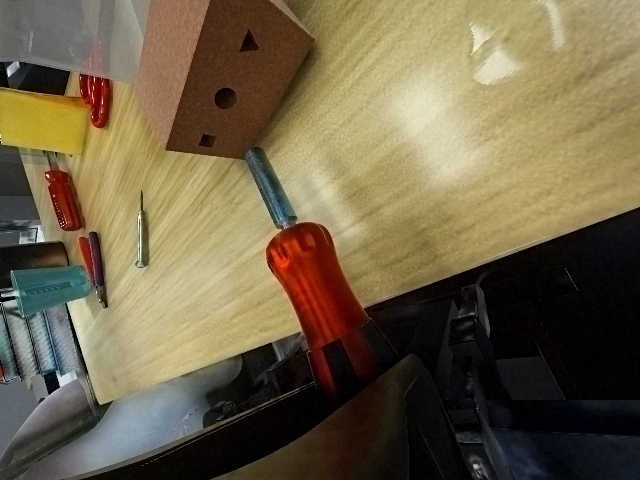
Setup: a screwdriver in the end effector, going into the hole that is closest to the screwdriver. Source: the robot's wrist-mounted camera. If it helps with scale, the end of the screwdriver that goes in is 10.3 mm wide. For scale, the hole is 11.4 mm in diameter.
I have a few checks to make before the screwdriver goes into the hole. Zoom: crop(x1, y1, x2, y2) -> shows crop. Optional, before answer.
crop(180, 60, 370, 250)
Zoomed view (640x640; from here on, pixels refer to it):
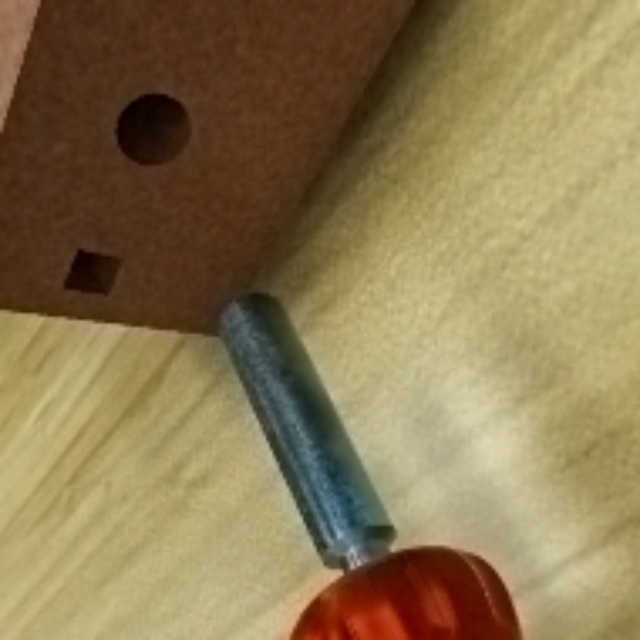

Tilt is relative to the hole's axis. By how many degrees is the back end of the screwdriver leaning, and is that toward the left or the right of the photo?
5.8°, toward the left.

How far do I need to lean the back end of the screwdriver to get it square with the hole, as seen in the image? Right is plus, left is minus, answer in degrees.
5.8°

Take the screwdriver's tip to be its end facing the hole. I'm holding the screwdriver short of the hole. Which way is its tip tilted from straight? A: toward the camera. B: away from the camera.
B

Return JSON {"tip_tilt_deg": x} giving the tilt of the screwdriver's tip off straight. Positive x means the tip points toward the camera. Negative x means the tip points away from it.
{"tip_tilt_deg": -5.4}

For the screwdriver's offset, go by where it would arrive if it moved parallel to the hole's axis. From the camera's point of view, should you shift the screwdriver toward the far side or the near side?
The near side

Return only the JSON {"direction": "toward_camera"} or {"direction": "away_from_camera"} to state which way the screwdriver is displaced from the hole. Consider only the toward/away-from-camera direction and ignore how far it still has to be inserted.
{"direction": "away_from_camera"}

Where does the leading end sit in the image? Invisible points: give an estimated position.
(251, 318)

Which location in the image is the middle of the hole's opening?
(154, 131)

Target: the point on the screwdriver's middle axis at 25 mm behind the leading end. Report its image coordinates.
(316, 455)

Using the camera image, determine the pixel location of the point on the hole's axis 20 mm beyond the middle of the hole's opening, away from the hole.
(216, 226)

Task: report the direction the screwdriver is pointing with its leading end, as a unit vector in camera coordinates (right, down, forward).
[-0.43, -0.85, 0.30]

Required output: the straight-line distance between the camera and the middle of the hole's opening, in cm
14.5 cm

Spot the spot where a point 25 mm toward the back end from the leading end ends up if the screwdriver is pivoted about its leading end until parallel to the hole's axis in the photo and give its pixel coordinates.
(337, 453)

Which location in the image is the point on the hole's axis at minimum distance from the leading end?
(262, 296)

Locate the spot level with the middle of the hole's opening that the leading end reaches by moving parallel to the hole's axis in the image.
(146, 155)

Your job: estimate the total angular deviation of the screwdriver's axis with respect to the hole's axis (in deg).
8.0
